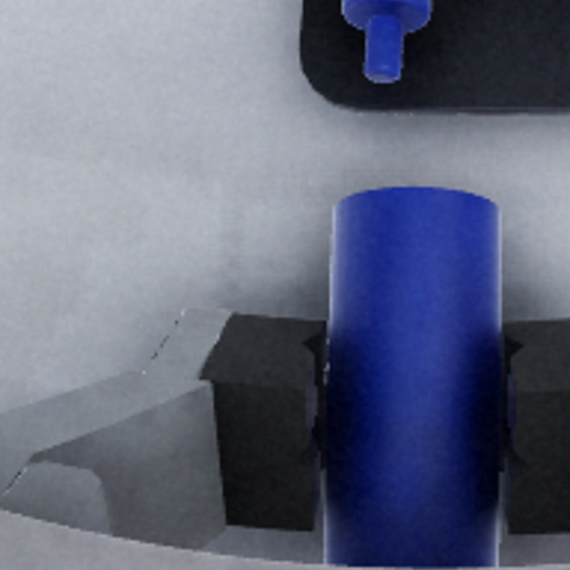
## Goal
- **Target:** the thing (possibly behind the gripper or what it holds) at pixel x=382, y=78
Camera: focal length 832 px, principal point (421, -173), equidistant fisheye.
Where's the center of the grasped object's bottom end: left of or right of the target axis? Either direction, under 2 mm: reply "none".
Right

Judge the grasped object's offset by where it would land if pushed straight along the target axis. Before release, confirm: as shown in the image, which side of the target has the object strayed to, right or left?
Right

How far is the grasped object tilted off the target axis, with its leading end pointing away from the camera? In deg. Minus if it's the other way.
7

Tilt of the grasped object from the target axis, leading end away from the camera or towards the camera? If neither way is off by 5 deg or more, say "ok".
Away

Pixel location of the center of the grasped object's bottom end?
(416, 214)

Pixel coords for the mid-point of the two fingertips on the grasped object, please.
(413, 369)

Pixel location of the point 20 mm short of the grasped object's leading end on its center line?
(414, 385)

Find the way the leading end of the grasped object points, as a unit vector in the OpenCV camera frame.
[0.01, -0.70, 0.71]

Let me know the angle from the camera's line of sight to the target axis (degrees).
69

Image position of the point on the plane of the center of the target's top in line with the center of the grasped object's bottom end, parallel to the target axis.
(419, 85)

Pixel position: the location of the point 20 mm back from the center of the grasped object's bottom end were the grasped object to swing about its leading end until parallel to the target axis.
(412, 386)

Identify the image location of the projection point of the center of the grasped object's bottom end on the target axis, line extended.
(376, 210)
